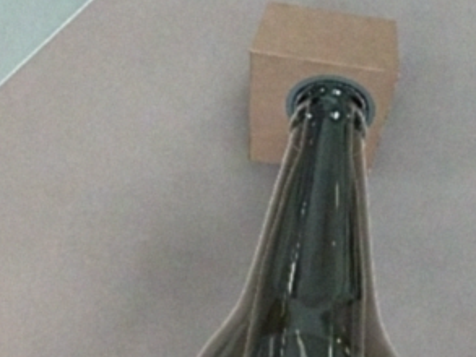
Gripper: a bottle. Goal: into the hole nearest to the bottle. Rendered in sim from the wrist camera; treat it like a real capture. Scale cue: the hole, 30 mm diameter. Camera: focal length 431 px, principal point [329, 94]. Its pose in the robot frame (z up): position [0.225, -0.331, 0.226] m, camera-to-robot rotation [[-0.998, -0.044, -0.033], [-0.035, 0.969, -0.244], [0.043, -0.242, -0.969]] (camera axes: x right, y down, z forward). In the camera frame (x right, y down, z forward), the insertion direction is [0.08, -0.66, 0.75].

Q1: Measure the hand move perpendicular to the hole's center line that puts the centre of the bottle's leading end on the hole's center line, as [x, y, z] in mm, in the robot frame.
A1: [0.2, 3.7, -5.4]
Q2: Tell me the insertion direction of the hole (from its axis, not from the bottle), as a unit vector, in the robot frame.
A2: [-0.07, -0.82, -0.57]
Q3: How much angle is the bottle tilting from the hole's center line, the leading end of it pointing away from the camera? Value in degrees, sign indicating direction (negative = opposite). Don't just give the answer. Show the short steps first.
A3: If it were straight, the bottle would be seen about 43° from end-on
It's seen about 48° from end-on
Its rear end leans 48 - 43 = 5° away from the camera, so its leading end points toward the camera
Answer: -5
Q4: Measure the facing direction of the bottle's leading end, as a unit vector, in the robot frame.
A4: [-0.07, -0.87, -0.49]
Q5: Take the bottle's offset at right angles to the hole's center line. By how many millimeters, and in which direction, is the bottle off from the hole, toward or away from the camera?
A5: 6.6 mm toward the camera
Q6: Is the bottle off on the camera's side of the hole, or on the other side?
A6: the camera's side
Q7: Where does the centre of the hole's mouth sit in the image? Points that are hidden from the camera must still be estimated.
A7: [330, 110]
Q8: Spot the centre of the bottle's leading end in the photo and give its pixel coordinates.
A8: [330, 105]
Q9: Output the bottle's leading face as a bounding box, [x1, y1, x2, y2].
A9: [296, 80, 365, 127]
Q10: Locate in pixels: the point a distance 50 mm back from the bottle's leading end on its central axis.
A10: [317, 234]
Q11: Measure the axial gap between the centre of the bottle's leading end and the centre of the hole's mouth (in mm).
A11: 4.4 mm
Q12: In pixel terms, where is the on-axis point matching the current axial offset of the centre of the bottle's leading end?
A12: [329, 118]
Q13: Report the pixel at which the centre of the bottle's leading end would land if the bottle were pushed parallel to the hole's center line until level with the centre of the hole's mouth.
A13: [331, 97]
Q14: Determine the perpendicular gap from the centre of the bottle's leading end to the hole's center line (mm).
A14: 6.6 mm
